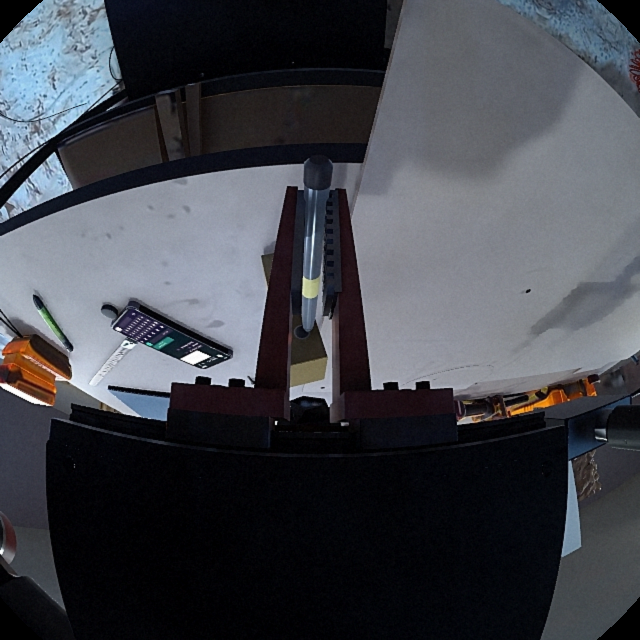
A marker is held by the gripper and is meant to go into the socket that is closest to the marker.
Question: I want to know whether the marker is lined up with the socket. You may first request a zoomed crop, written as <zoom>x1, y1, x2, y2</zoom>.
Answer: <zoom>250, 270, 350, 370</zoom>
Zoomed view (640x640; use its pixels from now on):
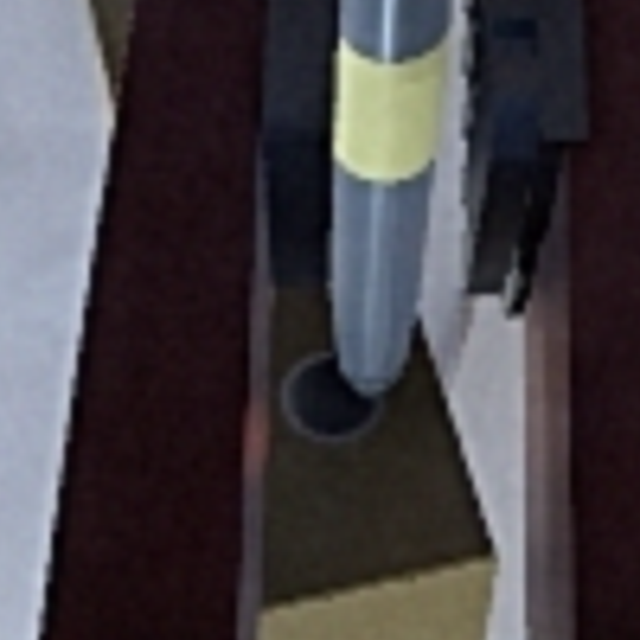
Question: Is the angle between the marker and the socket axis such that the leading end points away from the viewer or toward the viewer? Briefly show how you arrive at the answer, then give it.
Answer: If it were straight, the marker would be seen about 30° from end-on
It's seen about 24° from end-on
Its back end leans 30 - 24 = 6° toward the viewer, so its leading end points away from the viewer
So: Away
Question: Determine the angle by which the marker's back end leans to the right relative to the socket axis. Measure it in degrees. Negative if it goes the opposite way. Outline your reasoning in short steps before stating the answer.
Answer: Leading end at (369, 390)
50 mm back along its center line: (384, 143)
If it were straight, that would be at (376, 83)
The difference has a component of 7.7 px to the right
At about 12.2 px/mm, that's 7.7 / 12.2 = 0.6 mm
Its back end leans asin(0.6 / 50) = 1° that way, so its leading end points to the left
So: 1
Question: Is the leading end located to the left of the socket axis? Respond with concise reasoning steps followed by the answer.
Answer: Leading end at (369, 390), socket at (333, 396)
Gap along the axis ≈ 1.3 mm
Pushed straight in, it lands at (369, 396)
Its miss has a component of 36.4 px to the right
Scale that way ≈ 9.47 px/mm
Offset = 36.4 / 9.47 = 3.8 mm
So: No
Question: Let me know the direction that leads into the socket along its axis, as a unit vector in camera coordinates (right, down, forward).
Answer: [-0.05, 0.54, 0.84]
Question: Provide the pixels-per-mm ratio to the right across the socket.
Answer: 9.5
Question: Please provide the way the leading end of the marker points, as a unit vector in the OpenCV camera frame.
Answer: [-0.06, 0.43, 0.90]
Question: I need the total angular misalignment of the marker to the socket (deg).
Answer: 7
